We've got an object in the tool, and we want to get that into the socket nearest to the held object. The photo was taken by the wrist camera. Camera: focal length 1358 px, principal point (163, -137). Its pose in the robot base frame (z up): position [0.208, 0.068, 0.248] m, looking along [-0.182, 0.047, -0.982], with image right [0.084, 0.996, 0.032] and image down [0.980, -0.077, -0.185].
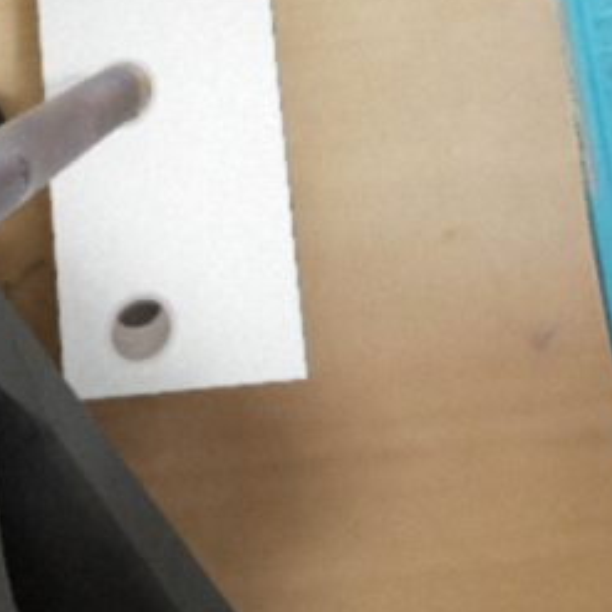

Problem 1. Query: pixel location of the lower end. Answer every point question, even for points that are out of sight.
(124, 90)
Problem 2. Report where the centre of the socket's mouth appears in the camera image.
(122, 93)
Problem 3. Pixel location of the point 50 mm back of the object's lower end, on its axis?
(28, 153)
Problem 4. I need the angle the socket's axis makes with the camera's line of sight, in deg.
1°
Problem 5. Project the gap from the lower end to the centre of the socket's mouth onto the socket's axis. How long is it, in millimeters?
Unclear when looking along the axis: roughly 7 to 28 mm. A side view would settle it.
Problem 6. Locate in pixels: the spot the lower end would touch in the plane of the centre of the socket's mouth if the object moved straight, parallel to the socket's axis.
(123, 92)
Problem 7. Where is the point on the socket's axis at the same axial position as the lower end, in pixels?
(123, 91)
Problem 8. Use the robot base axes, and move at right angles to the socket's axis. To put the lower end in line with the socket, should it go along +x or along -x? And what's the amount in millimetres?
+x, 0.1 mm
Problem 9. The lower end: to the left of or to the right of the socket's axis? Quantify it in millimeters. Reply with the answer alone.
Right, 0.1 mm
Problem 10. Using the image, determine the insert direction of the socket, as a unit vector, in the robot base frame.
[0.00, 0.00, -1.00]
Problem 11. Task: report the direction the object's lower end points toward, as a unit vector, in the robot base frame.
[-0.13, 0.20, -0.97]
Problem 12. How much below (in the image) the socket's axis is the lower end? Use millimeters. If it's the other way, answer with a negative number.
-0.1
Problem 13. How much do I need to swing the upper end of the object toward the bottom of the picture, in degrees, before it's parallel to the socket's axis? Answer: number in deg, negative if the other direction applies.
-8
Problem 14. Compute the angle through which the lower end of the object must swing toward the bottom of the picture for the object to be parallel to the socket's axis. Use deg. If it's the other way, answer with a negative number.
8
